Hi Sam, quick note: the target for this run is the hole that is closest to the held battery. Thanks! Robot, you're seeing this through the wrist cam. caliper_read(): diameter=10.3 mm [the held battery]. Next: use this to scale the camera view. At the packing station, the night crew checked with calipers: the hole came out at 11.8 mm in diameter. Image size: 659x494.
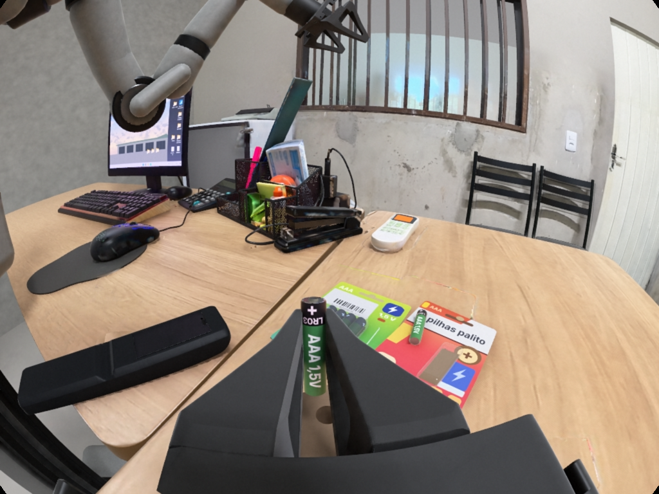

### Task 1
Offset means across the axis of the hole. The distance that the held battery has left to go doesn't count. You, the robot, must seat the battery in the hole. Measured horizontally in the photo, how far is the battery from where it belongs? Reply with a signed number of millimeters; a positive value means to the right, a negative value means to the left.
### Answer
-6.1 mm

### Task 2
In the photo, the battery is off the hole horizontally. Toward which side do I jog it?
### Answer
The right side

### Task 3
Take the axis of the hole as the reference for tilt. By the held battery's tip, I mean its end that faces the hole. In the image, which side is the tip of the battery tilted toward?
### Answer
Right

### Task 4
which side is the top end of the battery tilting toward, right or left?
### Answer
left

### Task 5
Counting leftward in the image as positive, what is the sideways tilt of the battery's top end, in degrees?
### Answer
2°

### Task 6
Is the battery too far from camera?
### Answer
No

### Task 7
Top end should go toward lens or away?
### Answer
toward

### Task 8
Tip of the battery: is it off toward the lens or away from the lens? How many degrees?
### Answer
Toward the lens, 18°
